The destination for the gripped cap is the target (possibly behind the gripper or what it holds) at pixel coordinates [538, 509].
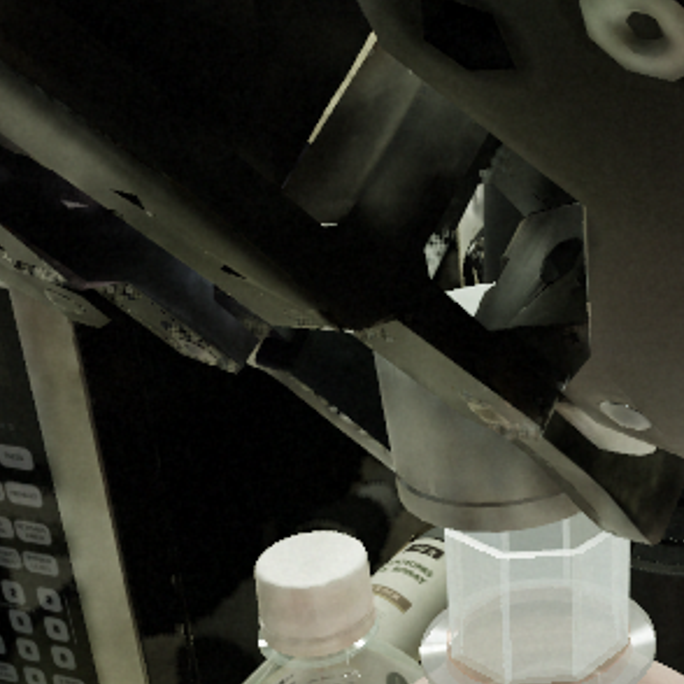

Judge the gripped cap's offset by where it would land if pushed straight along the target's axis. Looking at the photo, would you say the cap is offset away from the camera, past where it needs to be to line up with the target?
Yes

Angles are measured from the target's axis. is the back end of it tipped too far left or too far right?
left

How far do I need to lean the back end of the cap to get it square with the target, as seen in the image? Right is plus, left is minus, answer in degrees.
5.7°

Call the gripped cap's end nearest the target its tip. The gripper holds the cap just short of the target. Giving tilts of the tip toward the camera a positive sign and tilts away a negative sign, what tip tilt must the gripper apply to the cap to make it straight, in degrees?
+2.8°

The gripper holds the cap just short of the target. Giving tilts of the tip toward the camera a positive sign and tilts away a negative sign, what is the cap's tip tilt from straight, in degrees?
-2.8°

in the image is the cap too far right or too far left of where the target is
too far left
